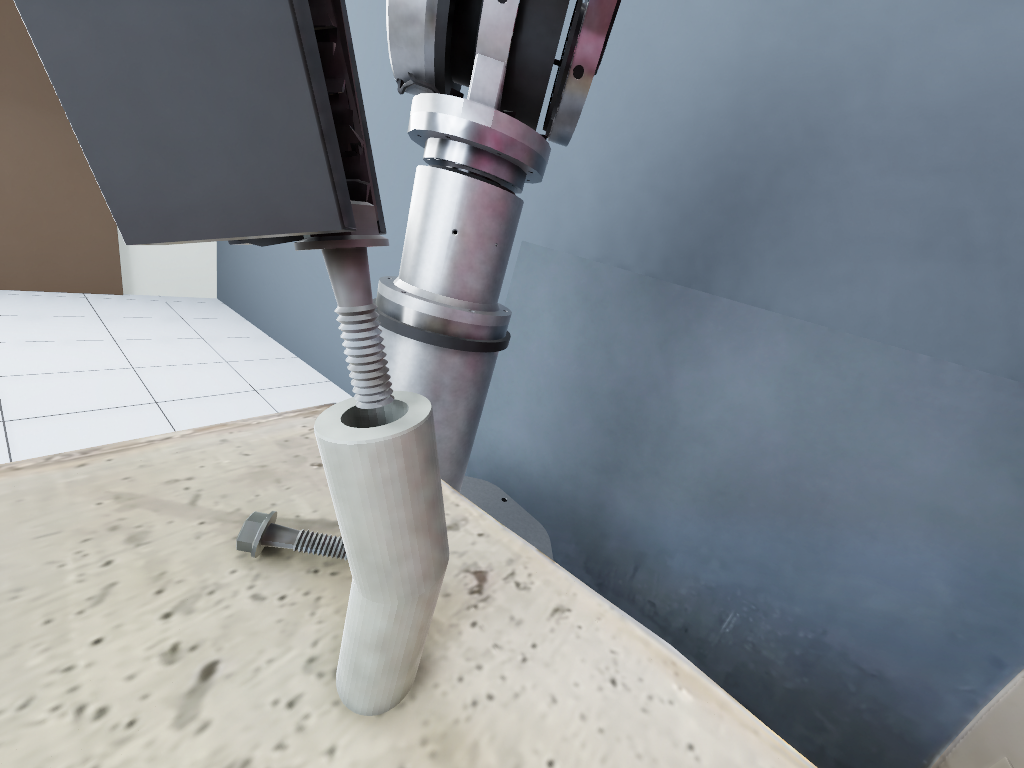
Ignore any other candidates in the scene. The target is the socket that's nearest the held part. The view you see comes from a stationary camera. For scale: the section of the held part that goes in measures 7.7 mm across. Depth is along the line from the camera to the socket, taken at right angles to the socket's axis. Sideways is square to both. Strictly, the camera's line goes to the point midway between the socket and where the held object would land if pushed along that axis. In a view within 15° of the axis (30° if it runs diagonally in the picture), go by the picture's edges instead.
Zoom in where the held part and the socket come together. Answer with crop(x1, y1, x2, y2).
crop(260, 210, 510, 460)
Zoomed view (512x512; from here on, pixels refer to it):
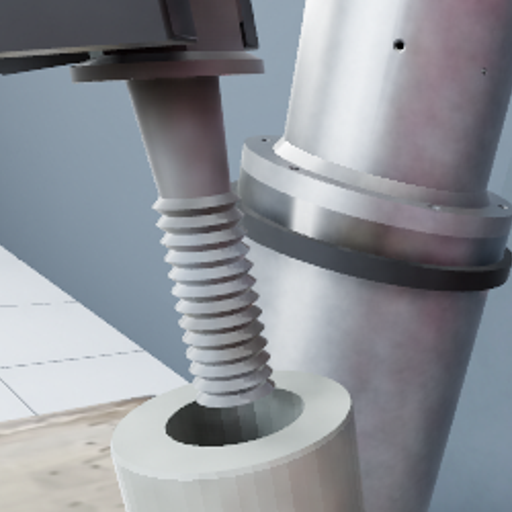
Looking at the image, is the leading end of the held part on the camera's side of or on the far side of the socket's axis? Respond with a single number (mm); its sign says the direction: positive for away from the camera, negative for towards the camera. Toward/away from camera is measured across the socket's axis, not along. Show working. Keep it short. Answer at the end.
Leading end at [236, 390], socket at [236, 414]
Gap along the axis ≈ 2.5 mm
Pushed straight in, it lands at [240, 413]
Its miss has a component of 0.4 px away from the camera
Scale that way ≈ 3.99 px/mm
Offset = 0.4 / 3.99 = 0.1 mm
So: 0.1
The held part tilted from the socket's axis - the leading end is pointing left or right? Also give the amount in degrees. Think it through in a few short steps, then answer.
Leading end at [236, 390]
30 mm back along its center line: [172, 78]
If it were straight, that would be at [179, 77]
The difference has a component of 6.7 px left
At about 12.42 px/mm, that's 6.7 / 12.42 = 0.5 mm
Its tail end leans asin(0.5 / 30) = 1° that way, so its leading end points right
So: Right, 1°
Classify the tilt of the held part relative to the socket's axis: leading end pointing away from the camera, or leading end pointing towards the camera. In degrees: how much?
Towards, 1°
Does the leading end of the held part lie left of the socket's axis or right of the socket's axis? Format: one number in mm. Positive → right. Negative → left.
0.4
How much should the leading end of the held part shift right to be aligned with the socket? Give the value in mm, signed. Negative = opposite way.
-0.4
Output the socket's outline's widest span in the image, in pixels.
142 px
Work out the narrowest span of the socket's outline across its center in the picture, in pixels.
55 px
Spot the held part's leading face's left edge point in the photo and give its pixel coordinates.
[195, 398]
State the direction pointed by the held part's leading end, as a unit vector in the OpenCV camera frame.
[0.05, 0.93, 0.37]
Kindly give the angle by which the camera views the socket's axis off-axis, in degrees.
66°
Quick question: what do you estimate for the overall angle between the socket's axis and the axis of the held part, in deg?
2°
